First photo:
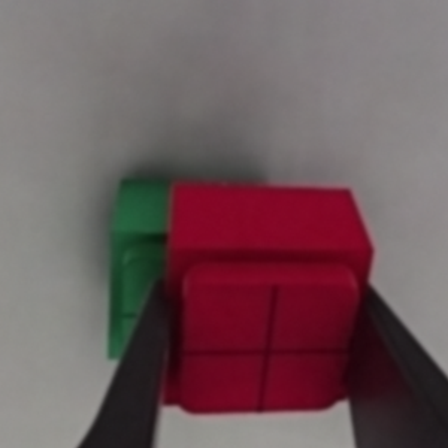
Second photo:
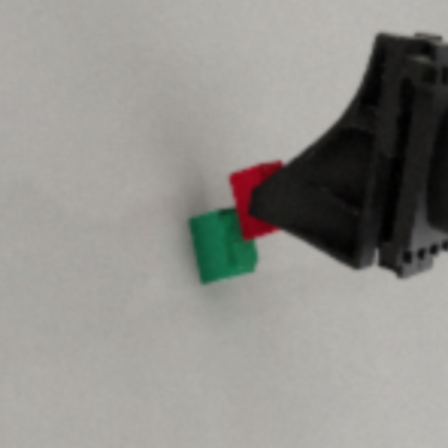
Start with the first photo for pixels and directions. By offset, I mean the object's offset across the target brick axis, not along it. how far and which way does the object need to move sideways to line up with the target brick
13 mm left
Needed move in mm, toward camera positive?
-13 mm
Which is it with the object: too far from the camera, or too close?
Too close to the camera, 13 mm.
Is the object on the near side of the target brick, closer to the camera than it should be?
Yes
